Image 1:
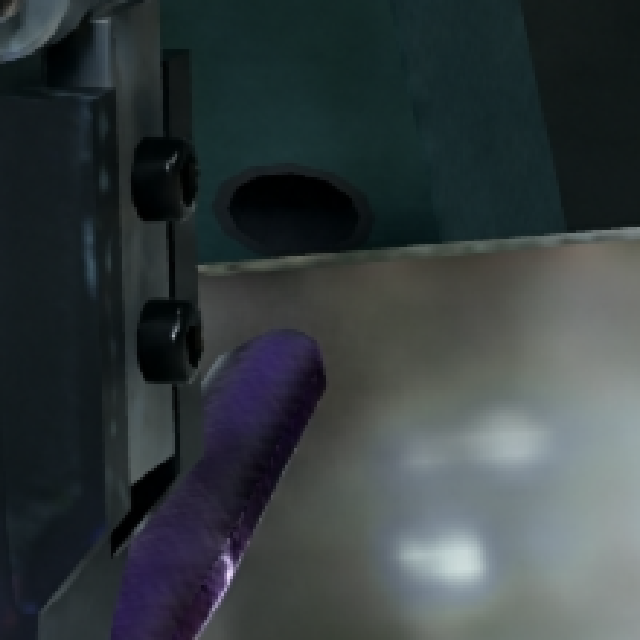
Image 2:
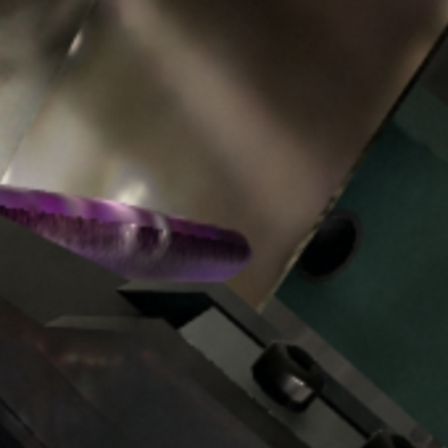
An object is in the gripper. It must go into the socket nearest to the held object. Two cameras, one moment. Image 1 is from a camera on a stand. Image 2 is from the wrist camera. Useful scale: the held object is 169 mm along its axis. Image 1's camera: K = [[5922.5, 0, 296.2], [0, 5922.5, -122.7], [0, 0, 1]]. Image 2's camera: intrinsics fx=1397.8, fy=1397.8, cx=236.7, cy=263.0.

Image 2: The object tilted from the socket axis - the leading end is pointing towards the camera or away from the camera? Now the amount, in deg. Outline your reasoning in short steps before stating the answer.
If it were straight, the object would be seen about 32° from end-on
It's seen about 27° from end-on
Its back end leans 32 - 27 = 5° towards the camera, so its leading end points away from the camera
So: Away, 5°

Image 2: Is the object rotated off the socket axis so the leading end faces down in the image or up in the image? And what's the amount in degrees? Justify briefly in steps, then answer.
Leading end at (241, 259)
30 mm back along its center line: (120, 246)
If it were straight, that would be at (102, 258)
The difference has a component of 12.0 px up in the image
At about 8.77 px/mm, that's 12.0 / 8.77 = 1.4 mm
Its back end leans asin(1.4 / 30) = 3° that way, so its leading end points down in the image
So: Down, 3°

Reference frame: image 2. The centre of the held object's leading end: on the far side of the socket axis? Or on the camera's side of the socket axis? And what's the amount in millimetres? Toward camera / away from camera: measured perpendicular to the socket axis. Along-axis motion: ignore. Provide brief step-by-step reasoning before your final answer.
Image 2: leading end at (241, 259), socket at (327, 246)
Image 1: leading end at (292, 341), socket at (293, 212)
Let g be the gap along the axis, d the offset away from image 2's camera, and s the offset downward in image 2
s ≈ 2.2 mm
In image 2 it looks 11.4 mm out along the axis: 0.48 g + 0.88 d - 0.01 s = 11.4
In image 1 it looks 3.4 mm across the axis (right is positive): 0.91 d + 0.41 s = 3.4
Solving: g = 18.8 mm, d = 2.7 mm
So: Far side, 2.7 mm
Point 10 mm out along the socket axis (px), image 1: (269, 275)
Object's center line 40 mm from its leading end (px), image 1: (133, 613)
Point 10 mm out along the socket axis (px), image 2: (293, 245)
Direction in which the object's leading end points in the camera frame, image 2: [0.46, 0.05, 0.89]
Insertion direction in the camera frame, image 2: [0.53, 0.01, 0.85]
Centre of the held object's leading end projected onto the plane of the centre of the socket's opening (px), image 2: (311, 260)
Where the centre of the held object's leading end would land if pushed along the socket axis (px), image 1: (337, 219)
